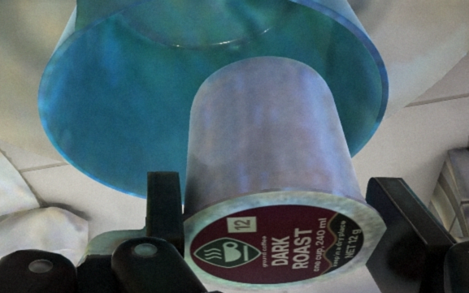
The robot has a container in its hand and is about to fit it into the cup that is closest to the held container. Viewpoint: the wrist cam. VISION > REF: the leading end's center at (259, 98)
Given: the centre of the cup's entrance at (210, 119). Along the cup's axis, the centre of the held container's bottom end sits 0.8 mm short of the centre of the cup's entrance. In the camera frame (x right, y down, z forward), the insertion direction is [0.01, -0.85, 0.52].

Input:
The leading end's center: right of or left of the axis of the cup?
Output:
right
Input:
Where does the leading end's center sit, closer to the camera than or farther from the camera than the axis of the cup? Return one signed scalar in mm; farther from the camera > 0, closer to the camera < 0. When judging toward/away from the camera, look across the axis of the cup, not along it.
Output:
-9.1
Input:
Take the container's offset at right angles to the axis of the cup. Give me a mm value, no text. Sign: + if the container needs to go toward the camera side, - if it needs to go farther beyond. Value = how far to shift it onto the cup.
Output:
-9.1
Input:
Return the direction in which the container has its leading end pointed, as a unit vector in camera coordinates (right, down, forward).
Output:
[0.00, -0.85, 0.53]
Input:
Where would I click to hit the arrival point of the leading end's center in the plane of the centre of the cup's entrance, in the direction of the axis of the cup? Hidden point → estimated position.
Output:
(259, 95)
